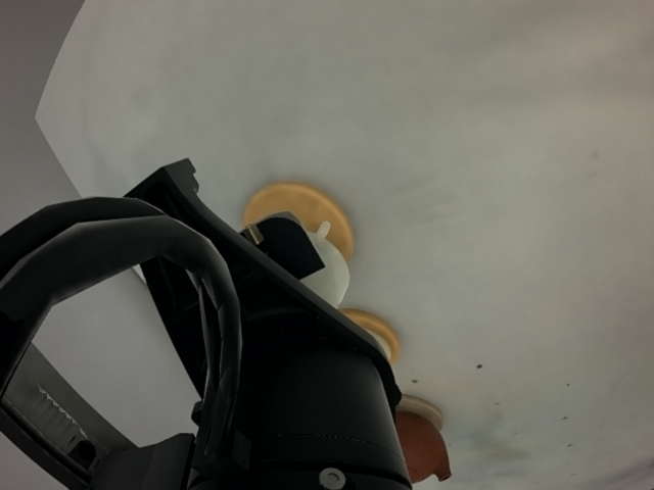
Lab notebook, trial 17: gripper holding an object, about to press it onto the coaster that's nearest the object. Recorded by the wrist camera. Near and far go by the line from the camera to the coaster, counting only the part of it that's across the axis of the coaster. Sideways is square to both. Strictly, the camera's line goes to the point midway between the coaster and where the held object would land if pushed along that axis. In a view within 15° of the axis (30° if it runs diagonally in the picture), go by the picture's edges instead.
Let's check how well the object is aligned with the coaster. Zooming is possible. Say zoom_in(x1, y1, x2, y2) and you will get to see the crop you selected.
zoom_in(180, 110, 430, 360)
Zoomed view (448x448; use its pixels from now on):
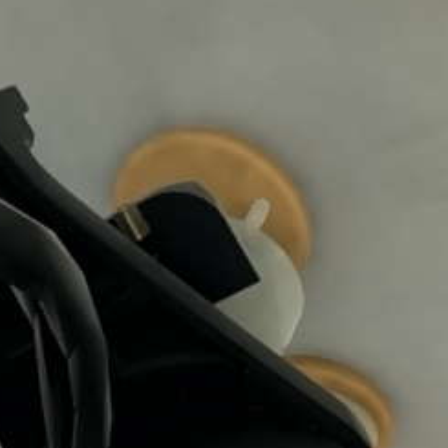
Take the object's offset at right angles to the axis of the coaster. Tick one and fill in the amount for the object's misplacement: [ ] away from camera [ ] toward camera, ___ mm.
Away from camera, 1.4 mm
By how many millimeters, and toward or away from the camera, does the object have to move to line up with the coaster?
1.4 mm toward the camera.
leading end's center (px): (221, 285)
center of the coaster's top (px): (203, 232)
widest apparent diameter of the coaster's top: 208 px
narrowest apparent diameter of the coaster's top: 162 px
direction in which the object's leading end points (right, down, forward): [0.28, -0.51, 0.82]
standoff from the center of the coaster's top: 17.1 mm
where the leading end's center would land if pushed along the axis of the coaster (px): (237, 256)
